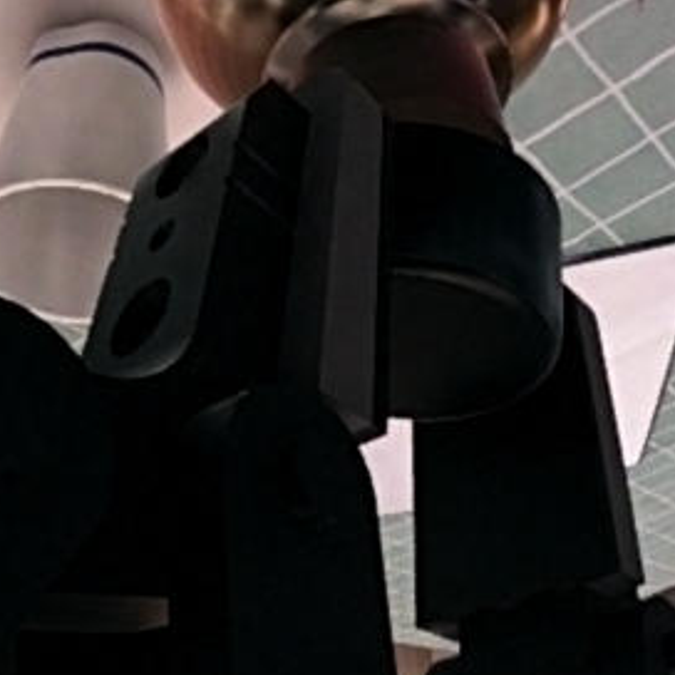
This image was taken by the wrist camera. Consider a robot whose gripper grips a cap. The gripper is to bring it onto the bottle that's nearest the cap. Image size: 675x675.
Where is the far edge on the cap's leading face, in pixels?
x=432, y=306
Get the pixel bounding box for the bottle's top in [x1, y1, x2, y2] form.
[294, 97, 515, 249]
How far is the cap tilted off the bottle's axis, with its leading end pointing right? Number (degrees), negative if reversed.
13
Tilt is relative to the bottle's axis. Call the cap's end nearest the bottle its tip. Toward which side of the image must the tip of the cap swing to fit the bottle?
Left
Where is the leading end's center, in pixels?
x=417, y=224
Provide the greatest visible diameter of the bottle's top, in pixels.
224
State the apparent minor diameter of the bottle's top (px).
149
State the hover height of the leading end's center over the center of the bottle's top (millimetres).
6.3
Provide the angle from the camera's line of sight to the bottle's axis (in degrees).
49
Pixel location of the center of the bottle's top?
x=406, y=180
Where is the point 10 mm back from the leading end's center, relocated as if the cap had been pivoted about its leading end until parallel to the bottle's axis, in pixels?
x=433, y=300
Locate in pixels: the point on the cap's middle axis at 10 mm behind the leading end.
x=409, y=300
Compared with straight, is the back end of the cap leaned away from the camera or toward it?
Toward the camera
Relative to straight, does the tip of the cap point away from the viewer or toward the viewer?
away
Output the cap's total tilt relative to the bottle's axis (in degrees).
14
